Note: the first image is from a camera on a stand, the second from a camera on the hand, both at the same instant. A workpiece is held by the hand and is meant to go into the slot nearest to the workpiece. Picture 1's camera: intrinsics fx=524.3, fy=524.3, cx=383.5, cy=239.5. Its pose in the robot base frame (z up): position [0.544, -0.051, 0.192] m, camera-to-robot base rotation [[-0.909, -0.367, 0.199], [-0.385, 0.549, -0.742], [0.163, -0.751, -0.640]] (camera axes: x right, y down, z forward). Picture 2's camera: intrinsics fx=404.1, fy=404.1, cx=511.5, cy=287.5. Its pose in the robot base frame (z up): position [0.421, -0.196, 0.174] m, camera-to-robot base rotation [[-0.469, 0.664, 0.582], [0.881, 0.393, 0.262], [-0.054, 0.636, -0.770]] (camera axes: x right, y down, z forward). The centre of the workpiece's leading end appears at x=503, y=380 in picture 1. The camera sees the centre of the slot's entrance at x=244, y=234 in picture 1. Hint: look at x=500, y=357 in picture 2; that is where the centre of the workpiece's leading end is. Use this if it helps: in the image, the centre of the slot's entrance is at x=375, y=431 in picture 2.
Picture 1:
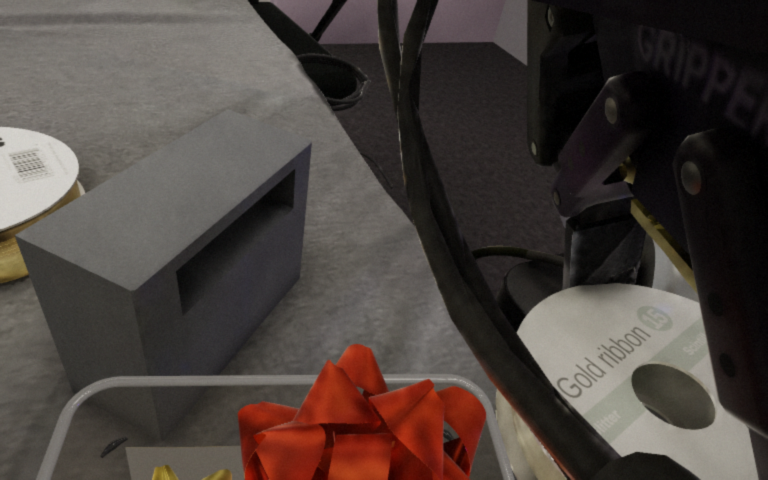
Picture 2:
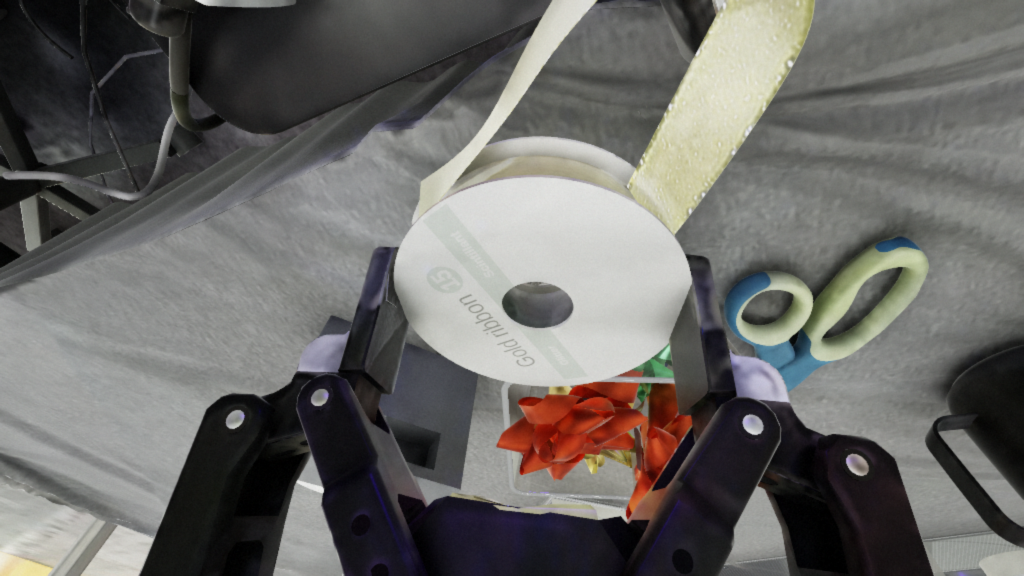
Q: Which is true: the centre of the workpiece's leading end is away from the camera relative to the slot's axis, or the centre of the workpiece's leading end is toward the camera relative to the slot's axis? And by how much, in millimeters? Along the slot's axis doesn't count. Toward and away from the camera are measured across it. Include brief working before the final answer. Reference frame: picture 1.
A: Picture 1: leading end at x=503, y=380, slot at x=244, y=234
Picture 2: leading end at x=500, y=357, slot at x=375, y=431
Let g be the gap along the axis, d the offset away from picture 1's camera, and s the offset downward in picture 1
s ≈ 9.7 mm
In picture 1 it looks 79.5 mm out along the axis: 0.9 g + 0.43 d - 0.01 s = 79.5
In picture 2 it looks 25.9 mm across the axis (right is positive): -0.8 d + 0.6 s = 25.9
Solving: g = 100.4 mm, d = -25.1 mm
Answer: toward, 25.1 mm
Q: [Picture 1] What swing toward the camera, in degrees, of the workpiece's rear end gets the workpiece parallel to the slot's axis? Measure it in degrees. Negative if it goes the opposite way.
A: +3
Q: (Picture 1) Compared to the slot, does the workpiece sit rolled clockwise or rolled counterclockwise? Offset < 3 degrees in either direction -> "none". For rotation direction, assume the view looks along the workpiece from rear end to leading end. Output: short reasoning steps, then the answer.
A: Across its leading end, its midline runs from x=501, y=414 to x=504, y=350
Matched to the slot, that would run from x=501, y=414 to x=504, y=350
So it's rolled about 0°
Answer: none
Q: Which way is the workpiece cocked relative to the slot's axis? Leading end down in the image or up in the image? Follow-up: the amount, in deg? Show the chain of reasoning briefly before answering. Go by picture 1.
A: Leading end at x=503, y=380
50 mm back along its center line: x=690, y=422
If it were straight, that would be at x=687, y=462
The difference has a component of 37.7 px up in the image
At about 3.86 px/mm, that's 37.7 / 3.86 = 9.8 mm
Its rear end leans asin(9.8 / 50) = 11° that way, so its leading end points down in the image
Answer: down, 11 degrees
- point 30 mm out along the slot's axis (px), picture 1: x=317, y=265
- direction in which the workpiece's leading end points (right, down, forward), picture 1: [-0.97, -0.19, 0.11]
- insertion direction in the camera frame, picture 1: [-0.91, -0.37, 0.20]
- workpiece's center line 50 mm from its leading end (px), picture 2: x=547, y=262
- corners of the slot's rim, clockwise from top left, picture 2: x=315, y=392, x=441, y=433, x=434, y=470, x=296, y=428
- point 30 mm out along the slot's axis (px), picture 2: x=392, y=402
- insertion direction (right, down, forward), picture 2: [-0.47, 0.66, 0.58]
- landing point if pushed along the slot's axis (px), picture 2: x=413, y=466
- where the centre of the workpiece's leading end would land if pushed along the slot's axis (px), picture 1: x=200, y=247
